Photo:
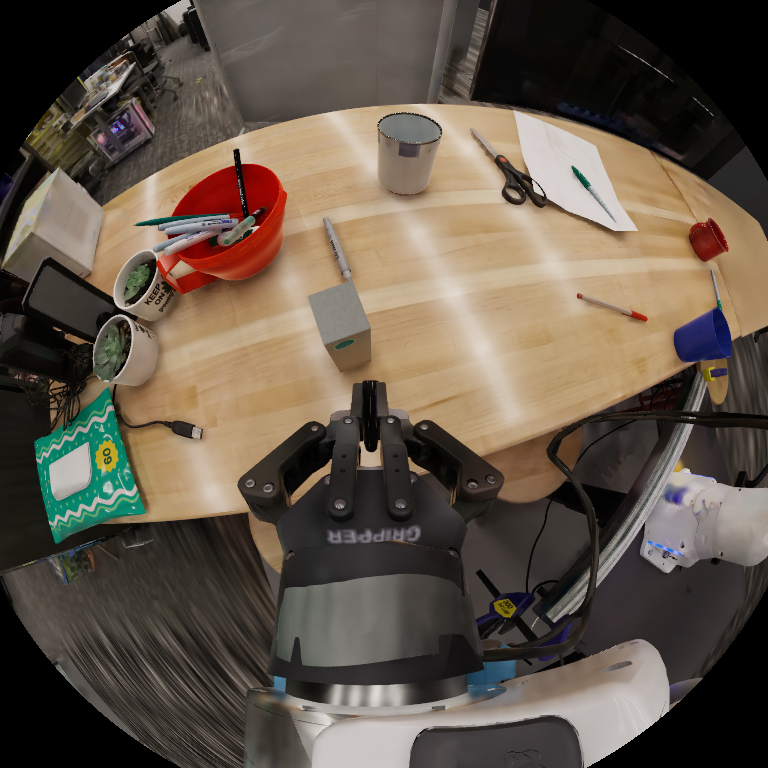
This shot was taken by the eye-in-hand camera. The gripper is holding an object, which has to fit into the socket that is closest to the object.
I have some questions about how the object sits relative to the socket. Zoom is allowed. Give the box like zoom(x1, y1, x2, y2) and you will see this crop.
zoom(310, 310, 450, 450)
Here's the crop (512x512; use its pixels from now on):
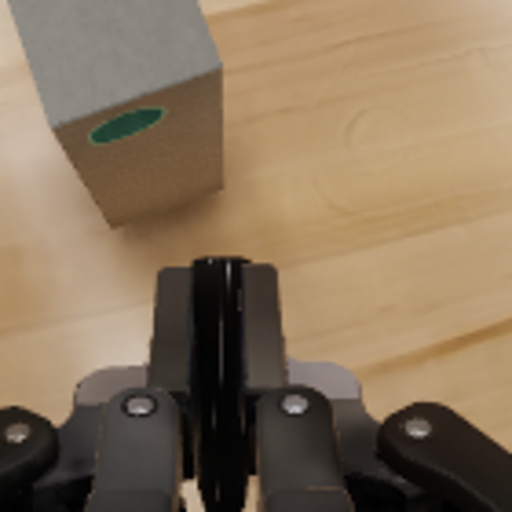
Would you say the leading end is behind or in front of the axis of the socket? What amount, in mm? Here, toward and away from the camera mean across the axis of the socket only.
Unclear from this view: somewhere between 6 mm in front and 5 mm behind. A closer look or another angle would help.
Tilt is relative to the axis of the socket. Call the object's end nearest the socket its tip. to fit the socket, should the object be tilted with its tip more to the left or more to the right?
left
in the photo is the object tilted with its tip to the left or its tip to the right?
right
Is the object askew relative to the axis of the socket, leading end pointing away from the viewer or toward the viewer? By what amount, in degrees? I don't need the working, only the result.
2 degrees toward
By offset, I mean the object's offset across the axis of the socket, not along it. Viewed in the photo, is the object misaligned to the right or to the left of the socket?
Right
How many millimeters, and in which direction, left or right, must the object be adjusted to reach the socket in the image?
8 mm, left
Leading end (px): [220, 259]
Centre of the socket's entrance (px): [125, 126]
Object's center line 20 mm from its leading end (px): [221, 363]
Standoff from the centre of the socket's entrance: 32 mm
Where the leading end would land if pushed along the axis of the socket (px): [165, 113]
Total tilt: 20 degrees
